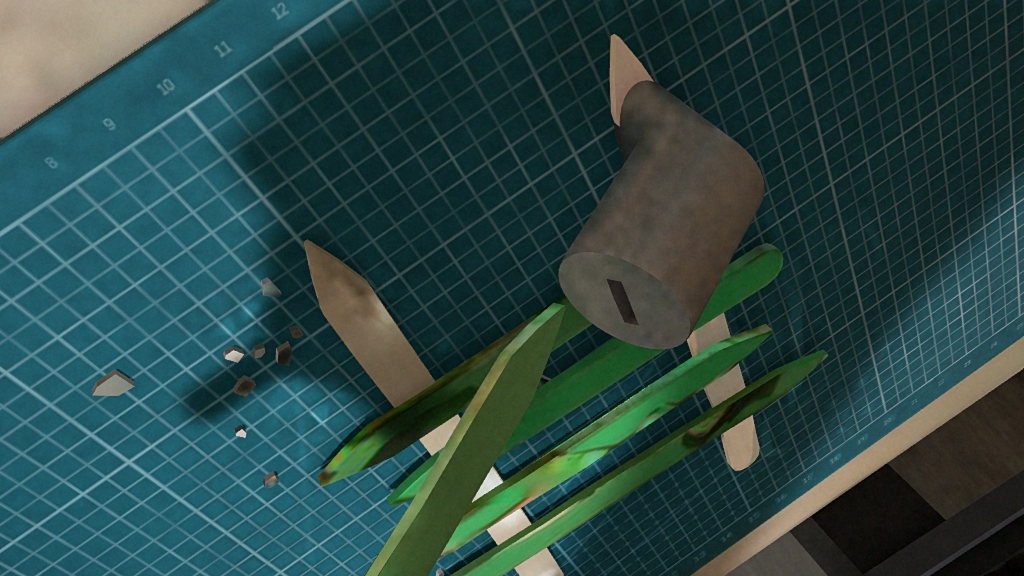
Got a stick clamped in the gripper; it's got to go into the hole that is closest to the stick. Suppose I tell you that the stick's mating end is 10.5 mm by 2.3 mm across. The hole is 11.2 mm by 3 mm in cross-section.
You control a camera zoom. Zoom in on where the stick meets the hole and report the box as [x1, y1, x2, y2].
[340, 50, 780, 490]
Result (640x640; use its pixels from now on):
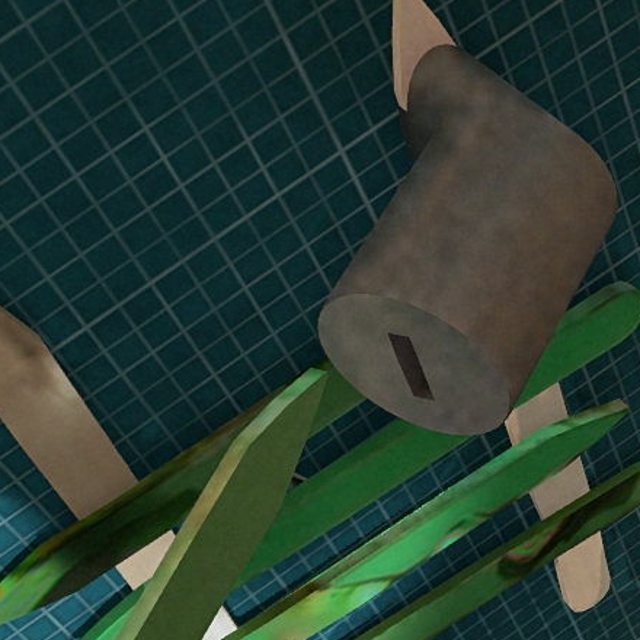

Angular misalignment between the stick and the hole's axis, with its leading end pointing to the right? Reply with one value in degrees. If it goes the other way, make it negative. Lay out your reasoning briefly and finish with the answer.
Leading end at (319, 371)
30 mm back along its center line: (179, 595)
If it were straight, that would be at (177, 597)
The difference has a component of 0.9 px to the right
At about 10.12 px/mm, that's 0.9 / 10.12 = 0.1 mm
Its tail end leans asin(0.1 / 30) = 0° that way
Answer: 0

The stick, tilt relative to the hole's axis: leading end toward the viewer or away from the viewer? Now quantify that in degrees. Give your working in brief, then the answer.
If it were straight, the stick would be seen about 62° from end-on
It's seen about 60° from end-on
Its tail end leans 62 - 60 = 2° toward the viewer, so its leading end points away from the viewer
Answer: 2° away

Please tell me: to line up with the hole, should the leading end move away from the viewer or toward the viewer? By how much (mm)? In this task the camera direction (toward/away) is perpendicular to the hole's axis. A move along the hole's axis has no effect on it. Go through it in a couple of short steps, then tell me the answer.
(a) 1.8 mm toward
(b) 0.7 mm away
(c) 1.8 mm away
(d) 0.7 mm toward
Leading end at (319, 371), hole at (411, 367)
Gap along the axis ≈ 7.5 mm
Pushed straight in, it lands at (351, 321)
Its miss has a component of 8.1 px toward the viewer
Scale that way ≈ 4.51 px/mm
Offset = 8.1 / 4.51 = 1.8 mm
Answer: c
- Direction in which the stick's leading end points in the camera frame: [0.49, -0.73, 0.49]
